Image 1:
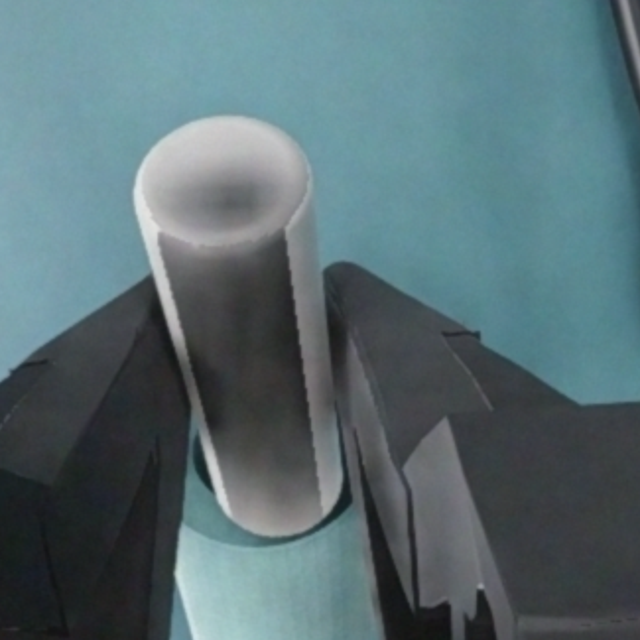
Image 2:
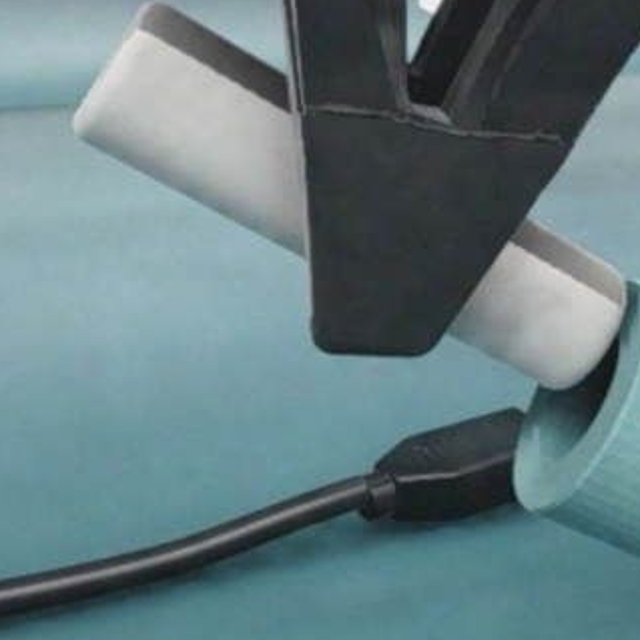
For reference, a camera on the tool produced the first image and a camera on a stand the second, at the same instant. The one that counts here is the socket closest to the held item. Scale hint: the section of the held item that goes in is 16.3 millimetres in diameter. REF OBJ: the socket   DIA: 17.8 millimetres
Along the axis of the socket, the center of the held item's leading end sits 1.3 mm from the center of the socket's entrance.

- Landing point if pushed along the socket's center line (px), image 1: [280, 490]
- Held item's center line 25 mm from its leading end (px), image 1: [261, 379]
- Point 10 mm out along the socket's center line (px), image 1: [254, 405]
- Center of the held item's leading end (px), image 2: [592, 334]
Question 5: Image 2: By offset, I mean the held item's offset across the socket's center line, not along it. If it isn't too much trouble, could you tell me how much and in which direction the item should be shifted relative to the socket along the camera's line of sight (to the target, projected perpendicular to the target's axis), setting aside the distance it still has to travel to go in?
1.1 mm toward the camera
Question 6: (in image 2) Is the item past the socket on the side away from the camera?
Yes
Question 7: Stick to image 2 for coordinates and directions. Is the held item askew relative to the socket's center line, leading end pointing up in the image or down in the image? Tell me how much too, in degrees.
3° down
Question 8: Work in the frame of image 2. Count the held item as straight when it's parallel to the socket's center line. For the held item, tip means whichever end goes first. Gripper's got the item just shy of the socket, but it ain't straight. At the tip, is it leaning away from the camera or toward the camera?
Away
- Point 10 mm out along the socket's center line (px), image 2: [504, 356]
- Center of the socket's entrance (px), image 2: [578, 391]
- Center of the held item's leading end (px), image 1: [279, 484]
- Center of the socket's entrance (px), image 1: [260, 449]
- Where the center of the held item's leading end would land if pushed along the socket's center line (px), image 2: [601, 338]
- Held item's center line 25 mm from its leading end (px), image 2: [406, 229]
